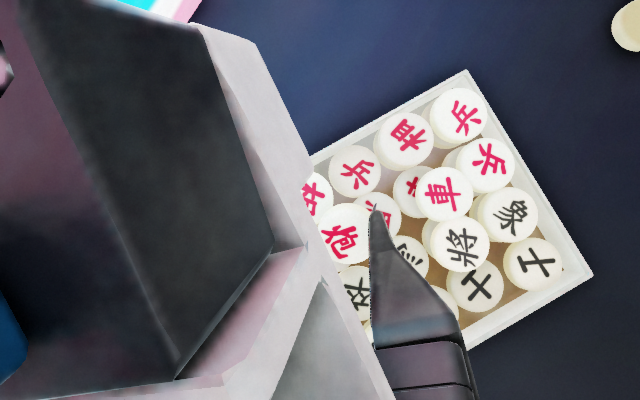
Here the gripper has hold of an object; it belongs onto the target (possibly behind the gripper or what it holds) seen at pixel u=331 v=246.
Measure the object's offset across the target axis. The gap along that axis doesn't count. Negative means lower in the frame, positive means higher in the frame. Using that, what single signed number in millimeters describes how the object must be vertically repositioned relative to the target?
-8.3 mm
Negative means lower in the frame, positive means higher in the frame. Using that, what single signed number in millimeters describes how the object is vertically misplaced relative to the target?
+8.3 mm
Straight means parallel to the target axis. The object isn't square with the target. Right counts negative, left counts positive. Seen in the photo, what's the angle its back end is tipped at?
9°
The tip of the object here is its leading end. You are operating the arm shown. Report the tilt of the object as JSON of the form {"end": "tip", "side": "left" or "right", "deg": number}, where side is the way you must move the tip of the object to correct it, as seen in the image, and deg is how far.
{"end": "tip", "side": "left", "deg": 9}
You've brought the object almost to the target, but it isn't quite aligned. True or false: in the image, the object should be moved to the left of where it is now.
True
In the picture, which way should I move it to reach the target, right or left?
left
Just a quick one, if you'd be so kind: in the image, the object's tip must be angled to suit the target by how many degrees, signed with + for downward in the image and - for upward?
+25°
